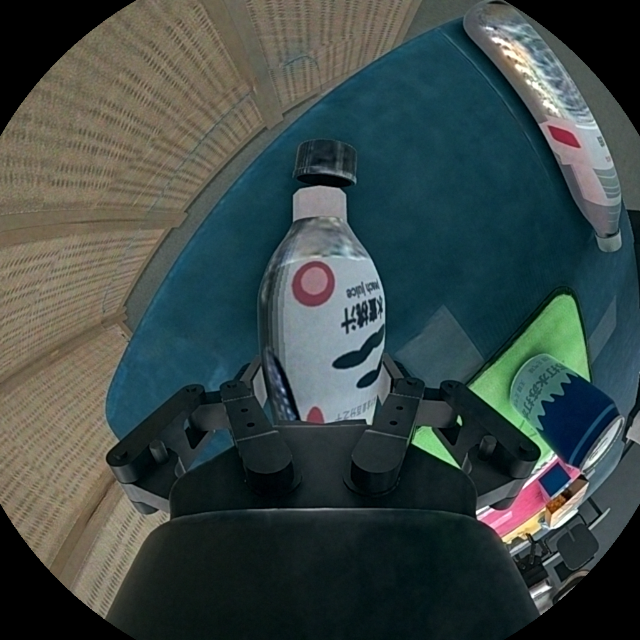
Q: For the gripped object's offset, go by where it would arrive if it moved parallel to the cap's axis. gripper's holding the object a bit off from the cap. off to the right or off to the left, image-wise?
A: to the left
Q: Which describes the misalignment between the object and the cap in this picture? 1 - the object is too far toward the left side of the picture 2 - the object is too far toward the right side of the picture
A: 1
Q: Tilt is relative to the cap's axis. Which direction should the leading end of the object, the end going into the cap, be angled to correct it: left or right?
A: right
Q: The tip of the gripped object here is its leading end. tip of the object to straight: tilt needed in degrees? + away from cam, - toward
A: -8°
